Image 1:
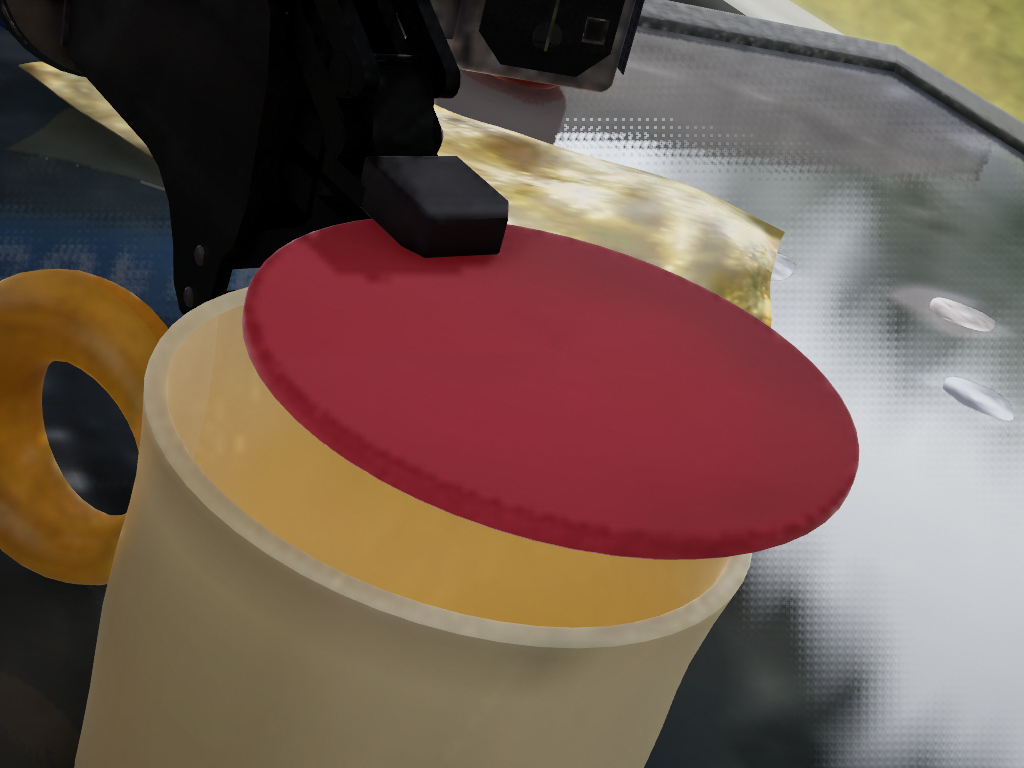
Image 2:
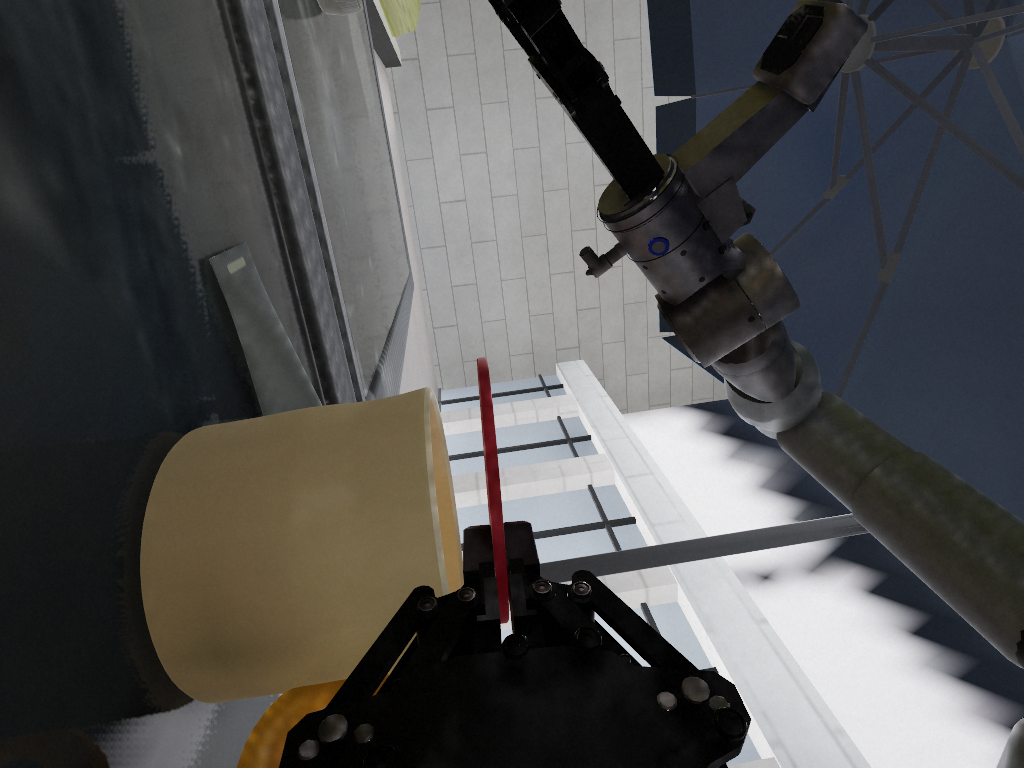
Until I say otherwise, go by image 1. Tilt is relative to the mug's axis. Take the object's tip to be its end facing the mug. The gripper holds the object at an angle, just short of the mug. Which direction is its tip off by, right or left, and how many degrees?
Right, 3.4 degrees
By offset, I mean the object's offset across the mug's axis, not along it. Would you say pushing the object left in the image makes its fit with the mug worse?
No
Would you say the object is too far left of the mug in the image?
No
